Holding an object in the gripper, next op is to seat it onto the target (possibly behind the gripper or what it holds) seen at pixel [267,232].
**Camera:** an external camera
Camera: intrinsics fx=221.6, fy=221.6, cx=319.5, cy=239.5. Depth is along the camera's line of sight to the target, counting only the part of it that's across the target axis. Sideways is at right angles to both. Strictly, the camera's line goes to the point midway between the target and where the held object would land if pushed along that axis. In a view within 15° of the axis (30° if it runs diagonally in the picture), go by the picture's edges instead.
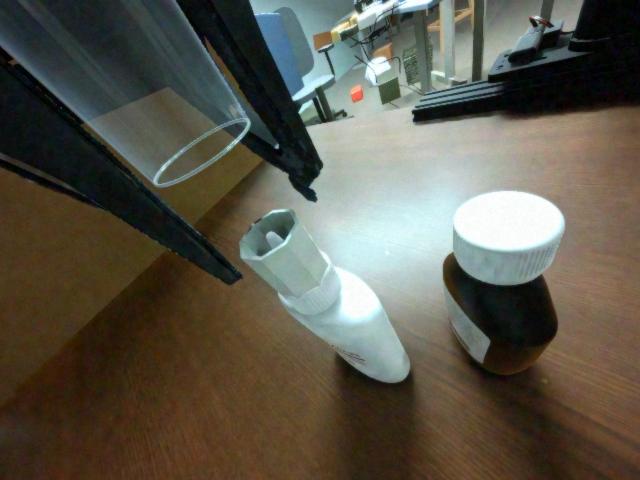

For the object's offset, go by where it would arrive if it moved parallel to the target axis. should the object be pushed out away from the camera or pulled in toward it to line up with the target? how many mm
pulled in toward the camera, 3 mm

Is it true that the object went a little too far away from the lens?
Yes

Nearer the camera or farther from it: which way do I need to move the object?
Nearer the camera.

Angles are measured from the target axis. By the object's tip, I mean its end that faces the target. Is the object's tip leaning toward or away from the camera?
It's leaning away from the camera.

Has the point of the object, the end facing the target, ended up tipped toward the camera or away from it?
Away from it

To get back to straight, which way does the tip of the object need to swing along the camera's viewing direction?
Toward the camera
